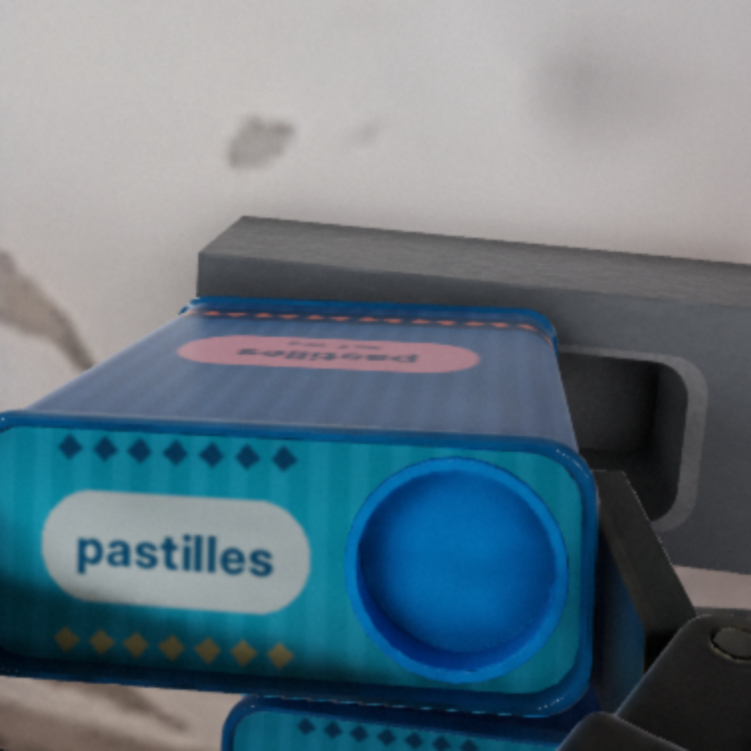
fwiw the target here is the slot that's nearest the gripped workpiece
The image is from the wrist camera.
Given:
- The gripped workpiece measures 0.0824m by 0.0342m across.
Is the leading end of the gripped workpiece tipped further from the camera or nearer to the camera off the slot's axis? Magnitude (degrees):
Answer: Further, 6.8 degrees
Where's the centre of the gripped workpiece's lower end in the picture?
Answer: (363, 379)
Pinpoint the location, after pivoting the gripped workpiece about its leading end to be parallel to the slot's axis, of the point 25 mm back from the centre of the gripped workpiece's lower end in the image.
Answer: (345, 427)
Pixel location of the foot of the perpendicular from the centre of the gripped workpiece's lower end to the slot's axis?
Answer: (484, 431)
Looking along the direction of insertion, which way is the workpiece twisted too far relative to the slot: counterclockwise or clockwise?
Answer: counterclockwise
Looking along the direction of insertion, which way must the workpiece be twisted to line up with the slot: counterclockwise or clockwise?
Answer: clockwise
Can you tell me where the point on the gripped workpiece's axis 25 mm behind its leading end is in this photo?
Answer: (345, 412)
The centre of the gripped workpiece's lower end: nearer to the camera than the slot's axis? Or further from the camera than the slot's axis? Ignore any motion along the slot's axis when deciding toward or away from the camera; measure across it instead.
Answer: Nearer
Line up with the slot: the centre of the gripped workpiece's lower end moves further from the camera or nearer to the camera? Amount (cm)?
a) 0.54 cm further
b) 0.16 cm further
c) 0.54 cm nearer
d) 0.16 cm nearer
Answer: a
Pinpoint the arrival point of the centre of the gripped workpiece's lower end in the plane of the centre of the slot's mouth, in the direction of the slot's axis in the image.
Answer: (365, 373)
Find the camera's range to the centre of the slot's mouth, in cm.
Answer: 23.4 cm
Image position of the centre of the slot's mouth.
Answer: (485, 424)
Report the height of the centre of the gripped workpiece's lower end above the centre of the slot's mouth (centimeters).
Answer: 0.36 cm
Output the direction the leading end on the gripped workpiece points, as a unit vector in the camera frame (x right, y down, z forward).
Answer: [0.10, 0.00, 1.00]
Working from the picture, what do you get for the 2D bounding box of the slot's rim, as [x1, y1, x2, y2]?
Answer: [292, 327, 686, 522]
